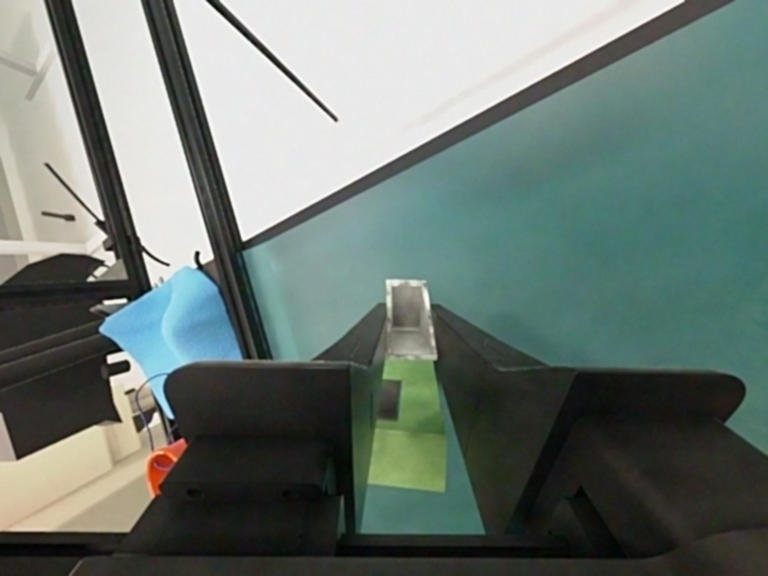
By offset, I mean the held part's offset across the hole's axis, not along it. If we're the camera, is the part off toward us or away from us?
toward us
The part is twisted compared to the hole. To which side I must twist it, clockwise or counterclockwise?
Clockwise
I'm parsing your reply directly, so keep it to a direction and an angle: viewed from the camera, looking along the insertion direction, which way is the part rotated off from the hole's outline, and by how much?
counterclockwise 8°
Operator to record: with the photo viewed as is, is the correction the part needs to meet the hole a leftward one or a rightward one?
Leftward
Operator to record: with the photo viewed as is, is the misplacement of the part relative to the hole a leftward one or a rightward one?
Rightward
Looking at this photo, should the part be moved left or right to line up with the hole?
It should be moved left.
